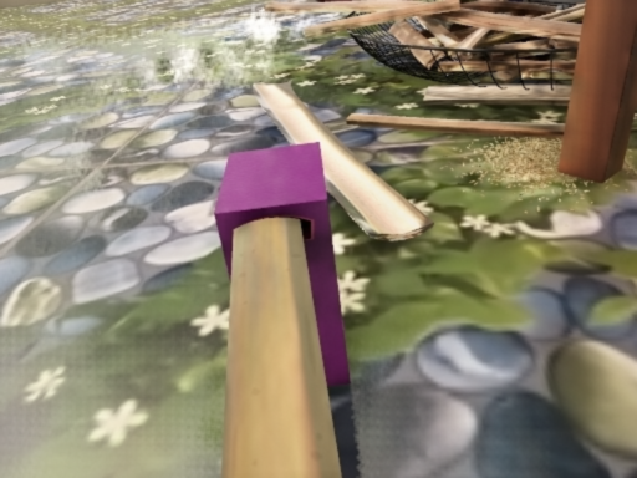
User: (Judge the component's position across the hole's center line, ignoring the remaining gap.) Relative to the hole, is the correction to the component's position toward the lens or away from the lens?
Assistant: Away from the lens
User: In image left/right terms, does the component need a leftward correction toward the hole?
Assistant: No
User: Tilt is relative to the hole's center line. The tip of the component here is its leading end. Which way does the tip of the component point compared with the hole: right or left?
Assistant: Left
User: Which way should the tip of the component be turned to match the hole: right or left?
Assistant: Right
